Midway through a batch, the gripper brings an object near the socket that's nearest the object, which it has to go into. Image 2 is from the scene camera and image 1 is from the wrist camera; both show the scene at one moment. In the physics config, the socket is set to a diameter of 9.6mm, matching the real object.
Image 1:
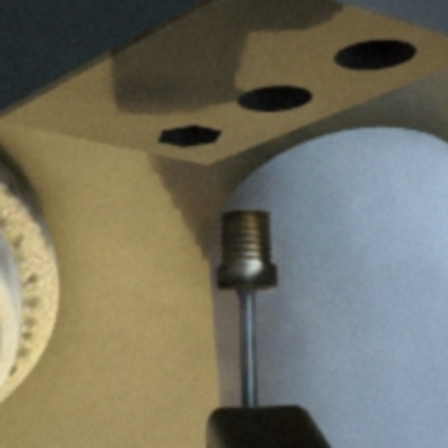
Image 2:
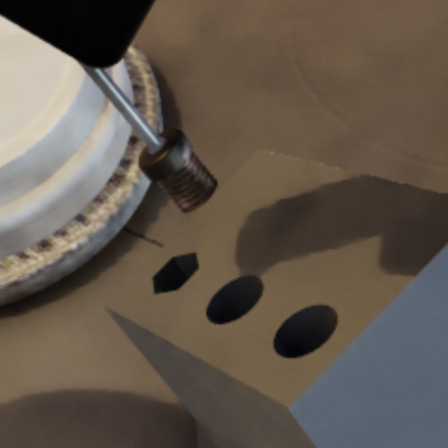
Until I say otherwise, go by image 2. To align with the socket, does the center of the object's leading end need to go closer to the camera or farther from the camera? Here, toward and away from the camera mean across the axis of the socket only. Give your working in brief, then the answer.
Image 2: leading end at [198, 195], socket at [234, 299]
Image 1: leading end at [245, 214], socket at [274, 99]
Let g be the gap along the axis, d the offset away from image 2's camera, and s the offset to the right in image 2
s ≈ 4.3 mm
In image 2 it looks 14.8 mm out along the axis: 0.84 g + 0.55 d - 0.01 s = 14.8
In image 1 it looks -4.4 mm across the axis (right is positive): -0.88 d - 0.47 s = -4.4
Solving: g = 15.9 mm, d = 2.7 mm
Answer: closer

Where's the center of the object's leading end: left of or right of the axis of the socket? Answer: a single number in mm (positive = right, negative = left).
4.3

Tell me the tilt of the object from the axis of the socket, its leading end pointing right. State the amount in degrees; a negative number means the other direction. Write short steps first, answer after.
Leading end at [198, 195]
20 mm back along its center line: [109, 88]
If it were straight, that would be at [121, 83]
The difference has a component of 12.3 px left
At about 7.85 px/mm, that's 12.3 / 7.85 = 1.6 mm
Its rear end leans asin(1.6 / 20) = 5° that way, so its leading end points right
Answer: 5

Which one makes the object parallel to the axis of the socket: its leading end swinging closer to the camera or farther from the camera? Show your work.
If it were straight, the object would be seen about 62° from end-on
It's seen about 66° from end-on
Its rear end leans 66 - 62 = 4° farther from the camera, so its leading end points closer to the camera
Answer: farther

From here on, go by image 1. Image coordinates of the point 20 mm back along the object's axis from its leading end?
[249, 373]

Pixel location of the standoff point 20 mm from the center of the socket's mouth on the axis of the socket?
[282, 248]

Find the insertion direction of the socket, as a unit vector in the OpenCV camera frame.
[0.00, -0.97, 0.23]

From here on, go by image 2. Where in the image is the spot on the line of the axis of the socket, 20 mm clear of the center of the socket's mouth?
[164, 201]

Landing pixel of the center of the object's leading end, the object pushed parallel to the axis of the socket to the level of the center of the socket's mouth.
[252, 274]

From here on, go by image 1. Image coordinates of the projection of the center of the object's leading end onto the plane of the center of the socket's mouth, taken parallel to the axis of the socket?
[239, 94]

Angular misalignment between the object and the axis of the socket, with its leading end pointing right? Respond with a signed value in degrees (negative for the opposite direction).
1

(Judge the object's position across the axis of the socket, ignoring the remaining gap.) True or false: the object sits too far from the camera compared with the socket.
False

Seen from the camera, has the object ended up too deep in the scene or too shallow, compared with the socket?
Too shallow
